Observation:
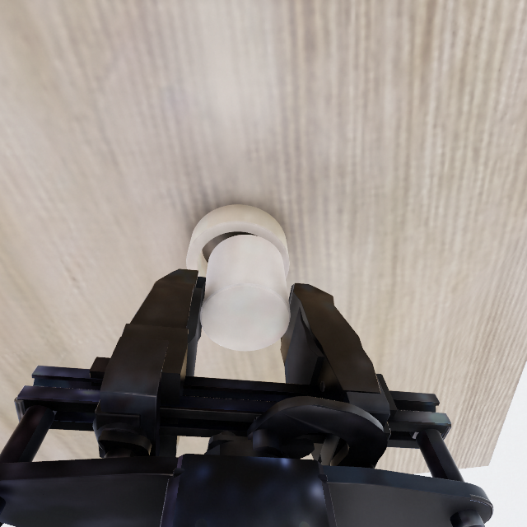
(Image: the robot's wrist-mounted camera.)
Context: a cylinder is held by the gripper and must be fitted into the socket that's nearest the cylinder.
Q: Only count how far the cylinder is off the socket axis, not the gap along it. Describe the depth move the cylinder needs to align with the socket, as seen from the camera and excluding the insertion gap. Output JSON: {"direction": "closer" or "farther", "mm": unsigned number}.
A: {"direction": "farther", "mm": 3.1}
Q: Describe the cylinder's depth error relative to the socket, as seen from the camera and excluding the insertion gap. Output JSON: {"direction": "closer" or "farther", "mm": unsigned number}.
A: {"direction": "closer", "mm": 3.1}
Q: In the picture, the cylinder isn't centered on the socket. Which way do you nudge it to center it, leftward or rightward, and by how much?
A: Leftward, 3.0 mm
